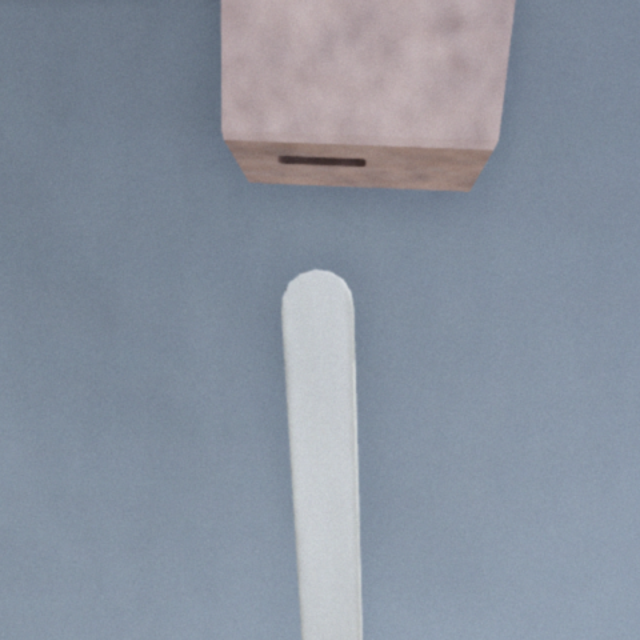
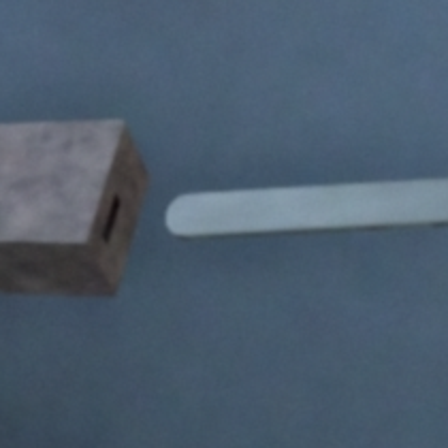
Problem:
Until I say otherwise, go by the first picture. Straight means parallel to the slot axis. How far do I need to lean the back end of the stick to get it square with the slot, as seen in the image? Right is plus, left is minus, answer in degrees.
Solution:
-5°
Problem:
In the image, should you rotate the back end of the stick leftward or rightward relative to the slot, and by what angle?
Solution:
Leftward, 5°
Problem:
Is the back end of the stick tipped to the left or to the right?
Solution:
right
